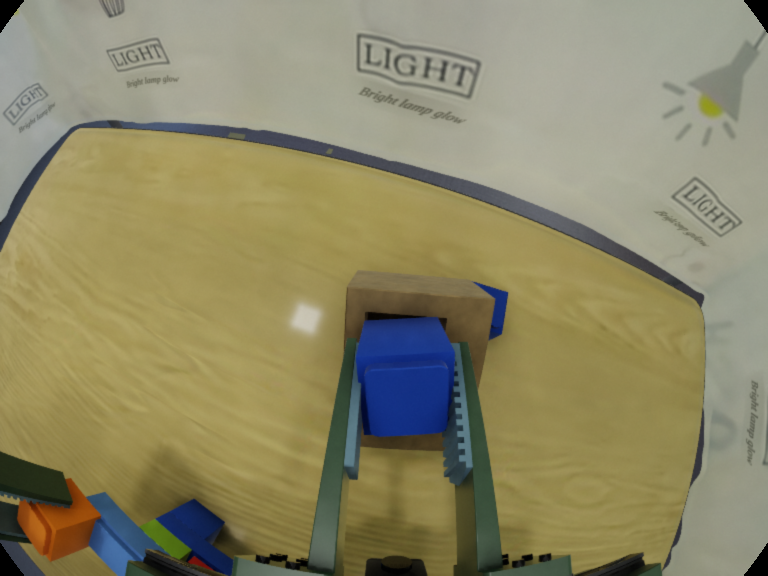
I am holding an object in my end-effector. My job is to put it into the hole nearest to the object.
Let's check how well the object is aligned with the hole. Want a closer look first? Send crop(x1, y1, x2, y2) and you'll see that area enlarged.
crop(330, 260, 510, 440)
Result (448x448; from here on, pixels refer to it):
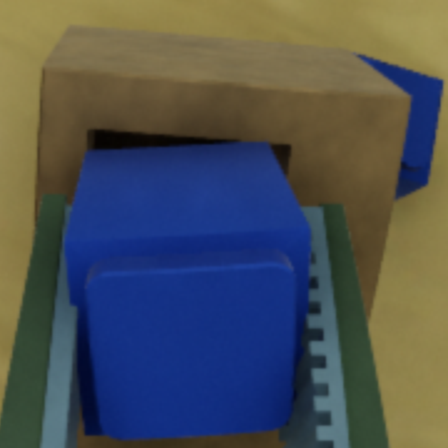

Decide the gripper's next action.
Twist the object 8° clockwise, as seen from its rear end. Then guide it straight in.

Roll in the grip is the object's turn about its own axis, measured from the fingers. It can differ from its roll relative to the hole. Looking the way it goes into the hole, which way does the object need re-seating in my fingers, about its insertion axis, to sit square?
Clockwise

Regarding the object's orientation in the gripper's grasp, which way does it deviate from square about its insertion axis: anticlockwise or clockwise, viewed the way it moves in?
Anticlockwise

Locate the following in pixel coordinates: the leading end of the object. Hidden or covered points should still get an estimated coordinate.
(180, 229)

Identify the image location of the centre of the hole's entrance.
(180, 231)

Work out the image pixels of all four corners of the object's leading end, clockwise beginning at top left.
(85, 150), (267, 140), (268, 301), (98, 310)

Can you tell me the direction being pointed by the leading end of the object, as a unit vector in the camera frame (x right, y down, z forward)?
[0.01, -0.20, 0.98]

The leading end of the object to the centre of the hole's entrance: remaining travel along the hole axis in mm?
0.7 mm

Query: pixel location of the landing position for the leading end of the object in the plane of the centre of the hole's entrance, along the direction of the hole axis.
(180, 228)
